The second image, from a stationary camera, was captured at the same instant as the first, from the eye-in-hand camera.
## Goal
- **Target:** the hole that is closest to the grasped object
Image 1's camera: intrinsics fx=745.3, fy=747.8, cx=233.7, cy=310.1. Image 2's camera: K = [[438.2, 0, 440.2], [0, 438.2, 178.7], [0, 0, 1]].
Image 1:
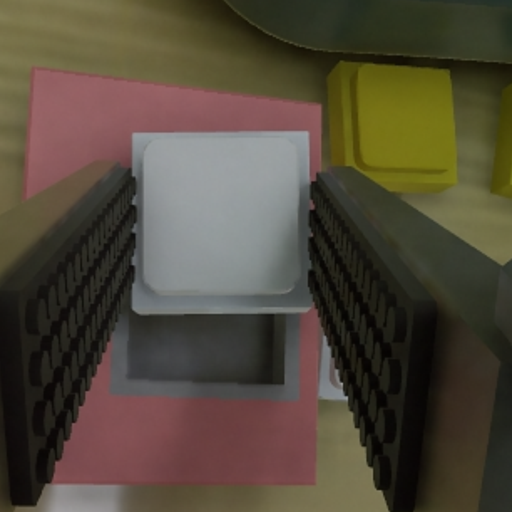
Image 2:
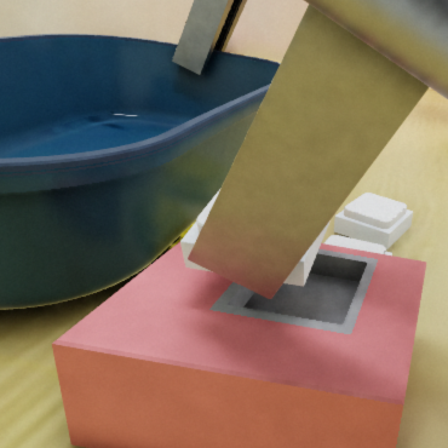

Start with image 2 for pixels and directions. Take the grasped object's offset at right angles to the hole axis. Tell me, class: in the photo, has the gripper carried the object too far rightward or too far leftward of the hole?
It has carried it too far leftward.
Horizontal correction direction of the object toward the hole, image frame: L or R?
R
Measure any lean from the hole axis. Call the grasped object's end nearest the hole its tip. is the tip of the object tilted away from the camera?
yes
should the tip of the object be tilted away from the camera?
no
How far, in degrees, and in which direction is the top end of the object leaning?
3° to the left
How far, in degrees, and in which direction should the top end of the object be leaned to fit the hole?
3° to the right
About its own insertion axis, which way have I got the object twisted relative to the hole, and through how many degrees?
Counterclockwise, through 3 degrees.
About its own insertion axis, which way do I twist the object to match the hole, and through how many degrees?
Clockwise, through 3 degrees.
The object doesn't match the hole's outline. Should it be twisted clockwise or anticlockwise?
clockwise
